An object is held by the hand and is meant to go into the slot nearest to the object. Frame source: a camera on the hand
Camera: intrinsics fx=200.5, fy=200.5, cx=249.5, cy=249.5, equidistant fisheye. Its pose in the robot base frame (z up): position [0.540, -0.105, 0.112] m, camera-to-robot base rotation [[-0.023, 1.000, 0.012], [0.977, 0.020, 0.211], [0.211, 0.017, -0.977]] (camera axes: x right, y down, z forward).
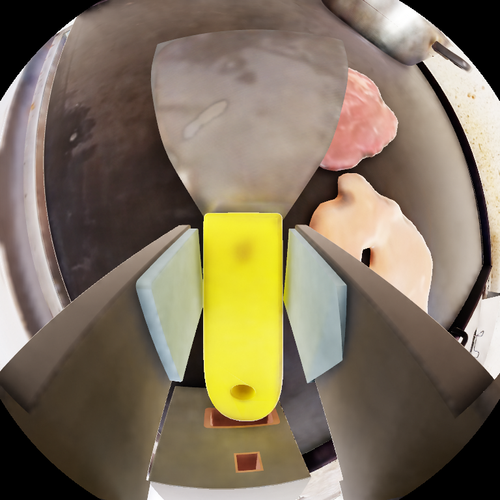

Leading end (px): (244, 413)
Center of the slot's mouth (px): (241, 417)
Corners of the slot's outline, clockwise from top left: (210, 409), (269, 406), (274, 422), (210, 426)
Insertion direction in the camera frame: [-0.02, 1.00, 0.01]
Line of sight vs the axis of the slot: 41°
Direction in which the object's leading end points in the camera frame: [-0.01, 0.99, 0.13]
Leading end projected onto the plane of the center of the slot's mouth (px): (244, 418)
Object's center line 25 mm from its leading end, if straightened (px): (245, 379)
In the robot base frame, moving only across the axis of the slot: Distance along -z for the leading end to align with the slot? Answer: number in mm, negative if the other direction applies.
1.2
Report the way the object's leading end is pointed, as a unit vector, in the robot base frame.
[0.99, 0.04, -0.11]
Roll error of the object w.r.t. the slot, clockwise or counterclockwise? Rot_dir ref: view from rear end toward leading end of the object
Clockwise
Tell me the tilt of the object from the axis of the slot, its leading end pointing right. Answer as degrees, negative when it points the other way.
1
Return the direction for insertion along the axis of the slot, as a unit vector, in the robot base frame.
[1.00, 0.00, 0.00]
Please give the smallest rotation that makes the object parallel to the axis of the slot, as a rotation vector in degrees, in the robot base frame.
[0, -6, -2]
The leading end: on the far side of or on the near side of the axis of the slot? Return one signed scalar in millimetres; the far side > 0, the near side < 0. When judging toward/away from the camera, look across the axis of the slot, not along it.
-0.9
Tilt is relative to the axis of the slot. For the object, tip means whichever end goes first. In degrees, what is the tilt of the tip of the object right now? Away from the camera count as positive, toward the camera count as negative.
+7°
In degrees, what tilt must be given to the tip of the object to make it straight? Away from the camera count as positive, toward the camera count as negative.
-7°
